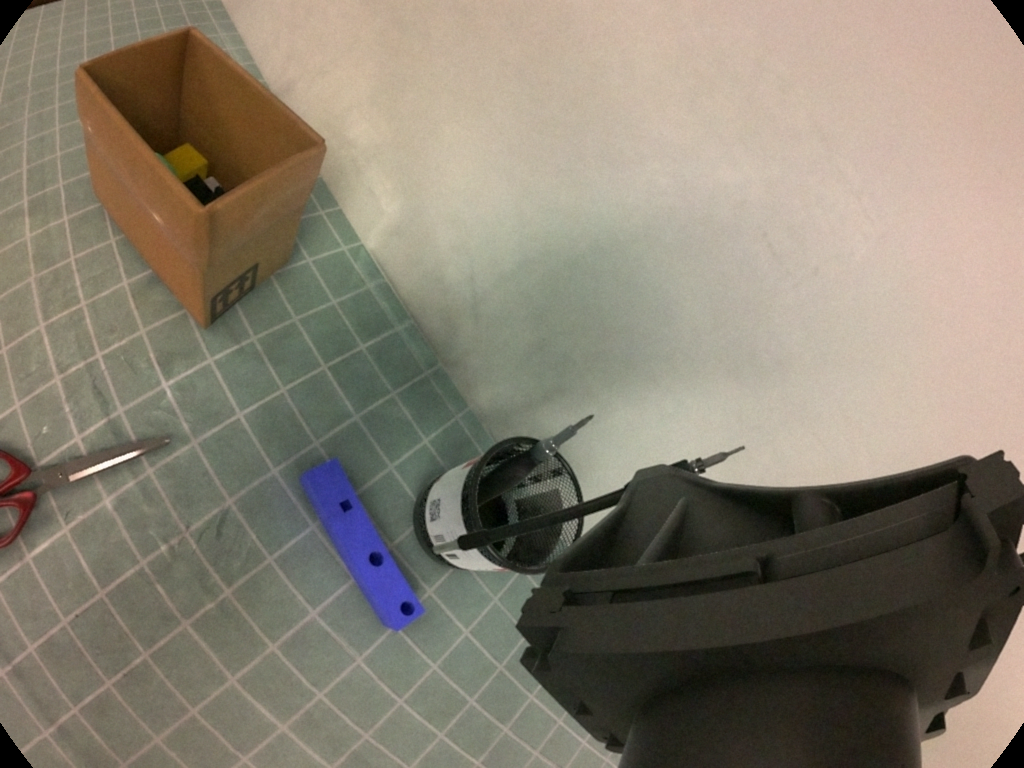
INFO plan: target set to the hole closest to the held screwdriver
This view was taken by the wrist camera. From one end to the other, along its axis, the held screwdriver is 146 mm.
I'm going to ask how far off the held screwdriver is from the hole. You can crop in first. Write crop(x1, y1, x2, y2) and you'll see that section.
crop(320, 460, 510, 650)
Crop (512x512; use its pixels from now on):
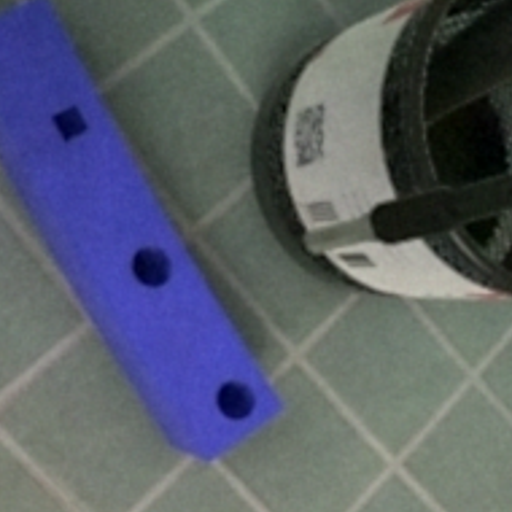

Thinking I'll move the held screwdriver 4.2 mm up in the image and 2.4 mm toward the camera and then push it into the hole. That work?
No. That move goes the wrong way. Tilt the held screwdriver's rear end 8.4° down in the image and 26.5° toward the camera, pivoting on its leading end. Shift the held screwdriver 4.2 mm down in the image and 2.4 mm toward the camera. Then push it straight in.

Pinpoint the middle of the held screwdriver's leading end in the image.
(310, 242)

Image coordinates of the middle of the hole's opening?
(151, 266)

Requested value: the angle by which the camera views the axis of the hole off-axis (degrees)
18.2

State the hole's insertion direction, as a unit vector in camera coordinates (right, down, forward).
[-0.59, 0.36, 0.73]

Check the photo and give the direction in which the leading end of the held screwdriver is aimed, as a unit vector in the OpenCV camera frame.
[-0.86, 0.39, 0.33]

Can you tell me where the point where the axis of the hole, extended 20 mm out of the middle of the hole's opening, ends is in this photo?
(178, 266)

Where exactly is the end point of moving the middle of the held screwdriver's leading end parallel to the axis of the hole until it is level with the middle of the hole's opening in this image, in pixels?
(160, 249)

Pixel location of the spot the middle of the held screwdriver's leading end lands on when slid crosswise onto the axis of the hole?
(299, 265)
